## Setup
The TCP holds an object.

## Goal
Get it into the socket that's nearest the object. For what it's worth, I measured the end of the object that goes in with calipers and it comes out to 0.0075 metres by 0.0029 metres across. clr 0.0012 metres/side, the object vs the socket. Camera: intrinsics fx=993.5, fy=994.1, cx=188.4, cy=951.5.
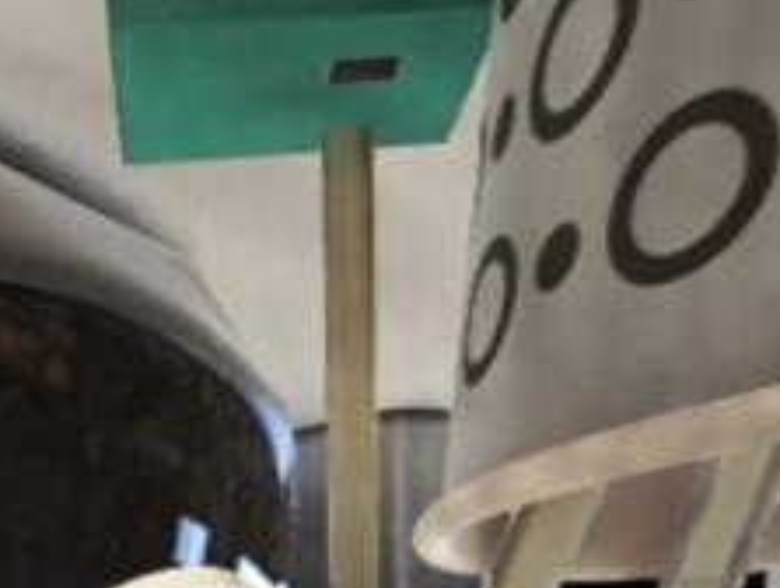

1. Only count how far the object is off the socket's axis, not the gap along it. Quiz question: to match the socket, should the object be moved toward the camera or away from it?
Toward it

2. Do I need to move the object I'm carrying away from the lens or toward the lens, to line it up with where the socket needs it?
I need to move it toward the lens.

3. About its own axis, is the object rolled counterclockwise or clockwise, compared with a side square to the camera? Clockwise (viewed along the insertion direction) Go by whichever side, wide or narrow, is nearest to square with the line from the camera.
Clockwise

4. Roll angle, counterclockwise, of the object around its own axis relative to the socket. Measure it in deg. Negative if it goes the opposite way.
-2
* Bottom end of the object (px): [347, 131]
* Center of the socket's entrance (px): [364, 70]
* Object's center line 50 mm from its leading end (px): [354, 501]
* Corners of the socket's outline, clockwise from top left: [332, 60], [404, 55], [396, 79], [327, 84]
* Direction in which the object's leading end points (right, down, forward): [-0.06, -0.97, -0.22]
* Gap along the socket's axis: 5.5 mm
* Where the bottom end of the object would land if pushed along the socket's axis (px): [346, 87]
